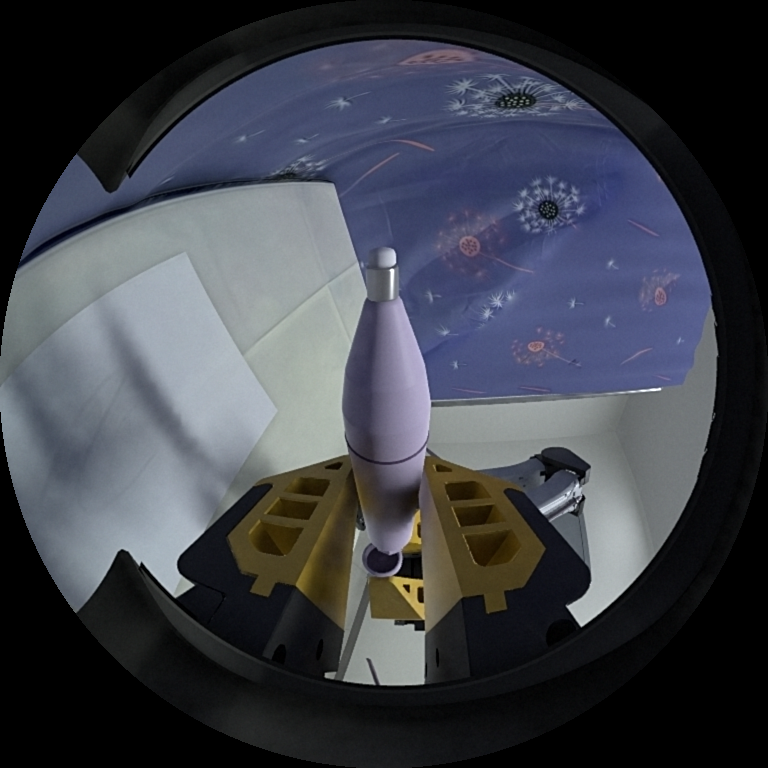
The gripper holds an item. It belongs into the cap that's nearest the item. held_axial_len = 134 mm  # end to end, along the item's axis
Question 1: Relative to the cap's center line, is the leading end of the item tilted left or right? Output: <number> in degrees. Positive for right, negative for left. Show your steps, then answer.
Leading end at [390, 540]
50 mm back along its center line: [388, 499]
If it were straight, that would be at [388, 509]
The difference has a component of 0.5 px right
At about 2.71 px/mm, that's 0.5 / 2.71 = 0.2 mm
Its back end leans asin(0.2 / 50) = 0° that way
=> 0

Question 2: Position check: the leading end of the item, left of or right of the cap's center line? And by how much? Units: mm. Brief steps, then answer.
Leading end at [390, 540], cap at [381, 557]
Gap along the axis ≈ 3.8 mm
Pushed straight in, it lands at [390, 541]
Its miss has a component of 8.4 px right
Scale that way ≈ 1.87 px/mm
Offset = 8.4 / 1.87 = 4.5 mm
=> 4.5 mm right

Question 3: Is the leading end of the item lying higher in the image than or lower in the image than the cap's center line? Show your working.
Leading end at [390, 540], cap at [381, 557]
Gap along the axis ≈ 3.8 mm
Pushed straight in, it lands at [390, 541]
Its miss has a component of 15.3 px up in the image
Scale that way ≈ 1.72 px/mm
Offset = 15.3 / 1.72 = 8.9 mm
=> Higher

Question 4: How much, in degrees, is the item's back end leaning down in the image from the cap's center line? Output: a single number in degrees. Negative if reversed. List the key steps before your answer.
Leading end at [390, 540]
50 mm back along its center line: [388, 499]
If it were straight, that would be at [388, 509]
The difference has a component of 10.2 px up in the image
At about 2.44 px/mm, that's 10.2 / 2.44 = 4.2 mm
Its back end leans asin(4.2 / 50) = 5° that way, so its leading end points down in the image
=> -5
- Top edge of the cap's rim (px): [381, 541]
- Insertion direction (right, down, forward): [0.03, 0.73, 0.68]
